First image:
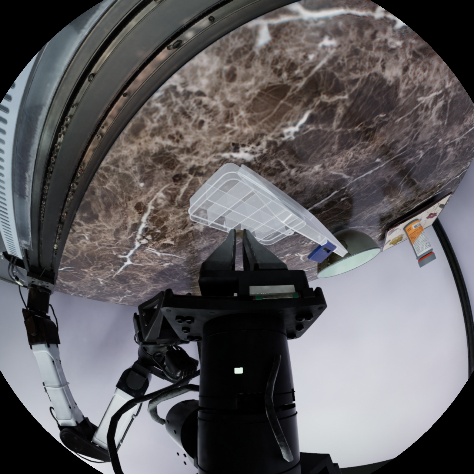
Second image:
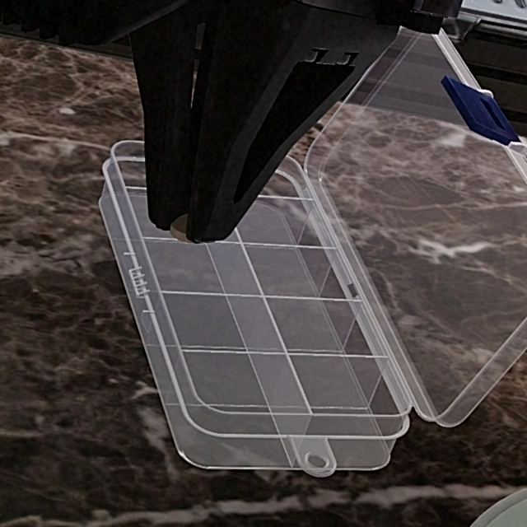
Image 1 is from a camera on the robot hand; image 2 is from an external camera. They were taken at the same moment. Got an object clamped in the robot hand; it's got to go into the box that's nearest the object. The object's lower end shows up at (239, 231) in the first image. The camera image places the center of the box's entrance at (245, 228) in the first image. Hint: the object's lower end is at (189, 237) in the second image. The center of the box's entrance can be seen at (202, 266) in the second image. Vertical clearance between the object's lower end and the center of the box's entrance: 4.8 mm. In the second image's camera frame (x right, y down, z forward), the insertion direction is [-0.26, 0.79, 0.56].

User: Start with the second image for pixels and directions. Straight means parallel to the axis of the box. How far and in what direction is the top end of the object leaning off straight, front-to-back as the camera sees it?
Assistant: 4° away from the camera

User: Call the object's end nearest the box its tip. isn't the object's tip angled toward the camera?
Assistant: yes

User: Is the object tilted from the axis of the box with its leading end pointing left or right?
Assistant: right

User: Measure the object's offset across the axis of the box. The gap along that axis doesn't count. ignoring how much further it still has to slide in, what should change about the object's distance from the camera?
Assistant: make it closer

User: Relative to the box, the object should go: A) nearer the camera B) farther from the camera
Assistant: A

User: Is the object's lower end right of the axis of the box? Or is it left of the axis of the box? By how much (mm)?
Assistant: left, 5.7 mm

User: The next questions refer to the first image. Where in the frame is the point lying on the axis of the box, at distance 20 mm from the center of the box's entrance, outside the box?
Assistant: (249, 244)

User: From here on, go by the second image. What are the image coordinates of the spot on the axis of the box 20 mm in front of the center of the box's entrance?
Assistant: (219, 210)

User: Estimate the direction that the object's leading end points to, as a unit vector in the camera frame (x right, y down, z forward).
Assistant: [-0.13, 0.85, 0.51]

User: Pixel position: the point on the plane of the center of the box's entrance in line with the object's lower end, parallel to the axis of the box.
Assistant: (185, 250)

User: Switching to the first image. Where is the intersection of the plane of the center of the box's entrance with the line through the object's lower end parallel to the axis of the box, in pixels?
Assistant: (238, 227)

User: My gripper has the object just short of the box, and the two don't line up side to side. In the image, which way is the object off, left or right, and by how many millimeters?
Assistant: Left, 7.1 mm

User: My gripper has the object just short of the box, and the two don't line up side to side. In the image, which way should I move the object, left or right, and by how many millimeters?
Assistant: Right, 7.1 mm
